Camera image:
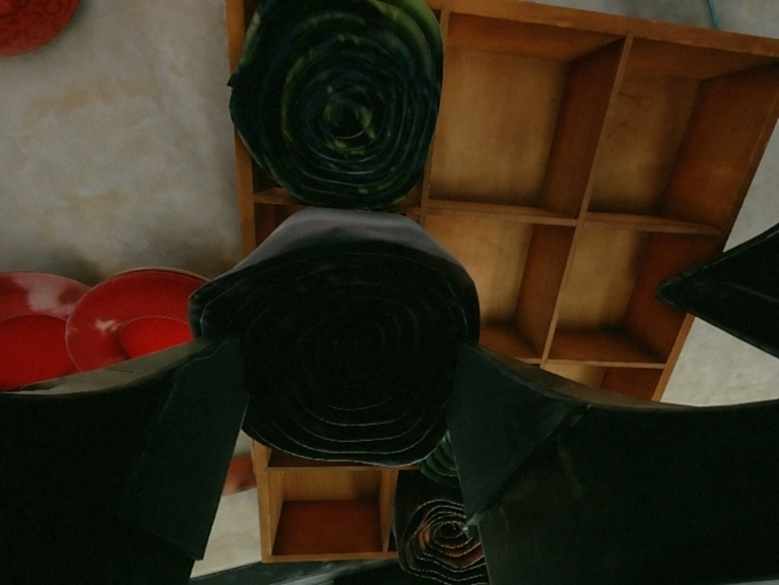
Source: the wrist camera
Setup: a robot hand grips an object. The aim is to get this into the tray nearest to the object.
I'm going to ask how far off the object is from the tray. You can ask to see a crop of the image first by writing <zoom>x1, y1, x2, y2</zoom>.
<zoom>230, 60, 550, 380</zoom>
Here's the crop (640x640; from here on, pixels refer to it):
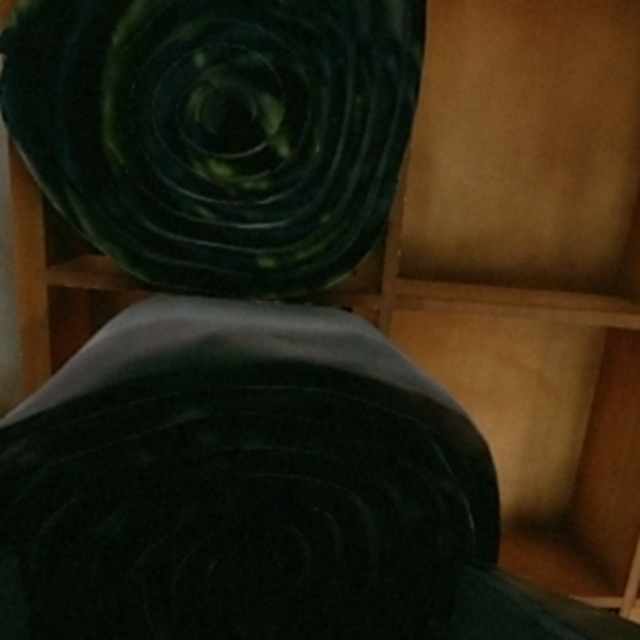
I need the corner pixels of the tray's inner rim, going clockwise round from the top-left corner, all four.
(46, 283), (383, 308), (350, 590), (60, 582)
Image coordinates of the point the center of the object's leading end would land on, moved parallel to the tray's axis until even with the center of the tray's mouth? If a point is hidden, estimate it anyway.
(244, 449)
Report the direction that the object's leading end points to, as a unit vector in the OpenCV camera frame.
[-0.09, -0.34, 0.94]
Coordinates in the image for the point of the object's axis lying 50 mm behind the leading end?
(241, 555)
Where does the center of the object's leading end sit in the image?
(243, 463)
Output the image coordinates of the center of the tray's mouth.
(213, 452)
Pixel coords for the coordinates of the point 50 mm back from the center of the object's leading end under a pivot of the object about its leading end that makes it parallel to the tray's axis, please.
(239, 559)
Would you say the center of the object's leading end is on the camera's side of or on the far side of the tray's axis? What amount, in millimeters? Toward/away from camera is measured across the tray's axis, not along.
camera's side, 1.8 mm
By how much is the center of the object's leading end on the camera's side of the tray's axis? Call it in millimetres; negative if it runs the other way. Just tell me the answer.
1.8
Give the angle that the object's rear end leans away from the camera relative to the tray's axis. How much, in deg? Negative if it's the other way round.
-1
